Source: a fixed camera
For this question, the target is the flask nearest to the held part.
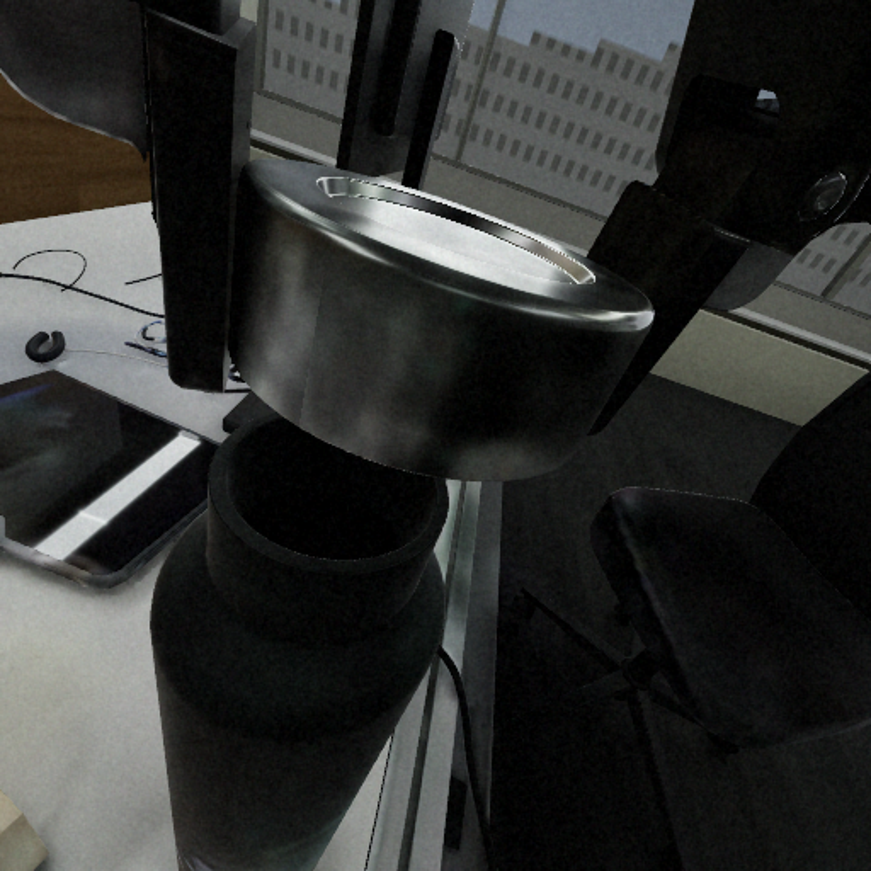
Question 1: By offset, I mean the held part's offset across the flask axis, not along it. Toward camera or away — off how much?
5 mm toward the camera.
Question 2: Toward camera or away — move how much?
5 mm away from the camera.
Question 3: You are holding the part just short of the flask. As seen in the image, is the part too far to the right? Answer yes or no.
Yes
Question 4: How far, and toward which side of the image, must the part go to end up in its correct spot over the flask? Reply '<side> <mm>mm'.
left 9mm
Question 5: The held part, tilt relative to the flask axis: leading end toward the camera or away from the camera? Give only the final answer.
toward
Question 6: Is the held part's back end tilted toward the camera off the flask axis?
no
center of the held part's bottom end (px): [417, 366]
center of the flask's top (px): [338, 474]
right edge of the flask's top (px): [450, 502]
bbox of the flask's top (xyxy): [207, 406, 449, 573]
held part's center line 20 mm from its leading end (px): [456, 240]
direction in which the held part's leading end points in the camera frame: [-0.30, 0.80, 0.53]
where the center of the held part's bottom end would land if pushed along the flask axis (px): [375, 500]
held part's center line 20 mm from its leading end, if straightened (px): [456, 241]
